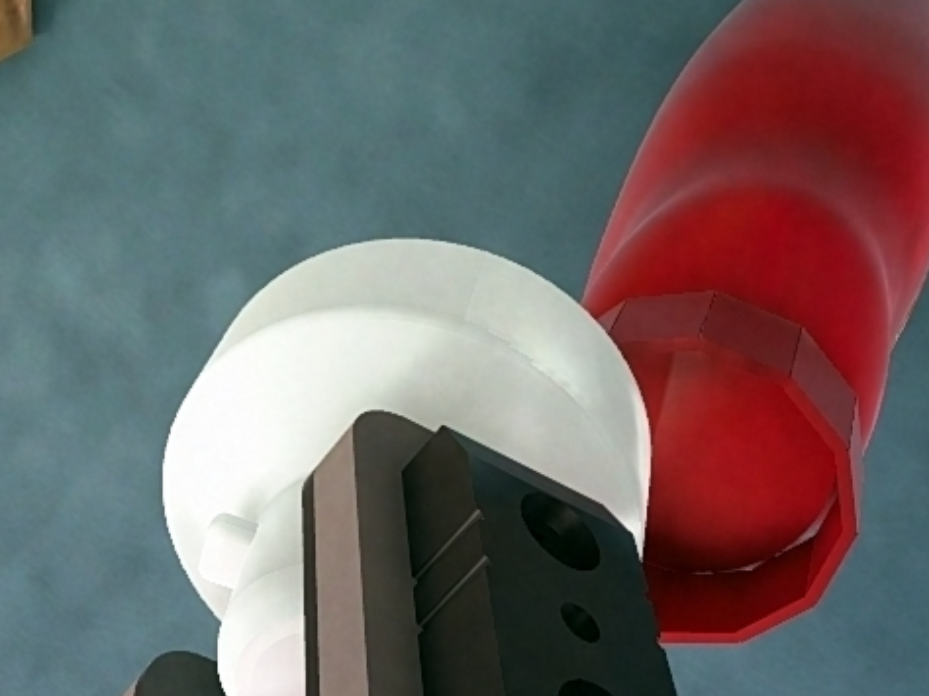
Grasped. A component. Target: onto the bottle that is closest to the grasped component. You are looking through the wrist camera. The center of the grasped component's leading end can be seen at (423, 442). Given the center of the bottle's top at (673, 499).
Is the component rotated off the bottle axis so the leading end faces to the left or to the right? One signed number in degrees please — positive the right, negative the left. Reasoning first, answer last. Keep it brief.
Leading end at (423, 442)
10 mm back along its center line: (402, 501)
If it were straight, that would be at (389, 491)
The difference has a component of 15.6 px to the right
At about 11.34 px/mm, that's 15.6 / 11.34 = 1.4 mm
Its rear end leans asin(1.4 / 10) = 8° that way, so its leading end points to the left
So: -8

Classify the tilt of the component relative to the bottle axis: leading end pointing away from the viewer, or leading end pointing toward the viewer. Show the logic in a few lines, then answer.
If it were straight, the component would be seen about 32° from end-on
It's seen about 34° from end-on
Its rear end leans 34 - 32 = 2° away from the viewer, so its leading end points toward the viewer
So: toward

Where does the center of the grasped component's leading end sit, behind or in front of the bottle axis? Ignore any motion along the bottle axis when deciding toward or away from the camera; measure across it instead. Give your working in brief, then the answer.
Leading end at (423, 442), bottle at (673, 499)
Gap along the axis ≈ 18.2 mm
Pushed straight on, it lands at (474, 366)
Its miss has a component of 36.5 px toward the viewer
Scale that way ≈ 8.51 px/mm
Offset = 36.5 / 8.51 = 4.3 mm
So: in front
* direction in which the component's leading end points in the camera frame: [0.23, -0.51, 0.83]
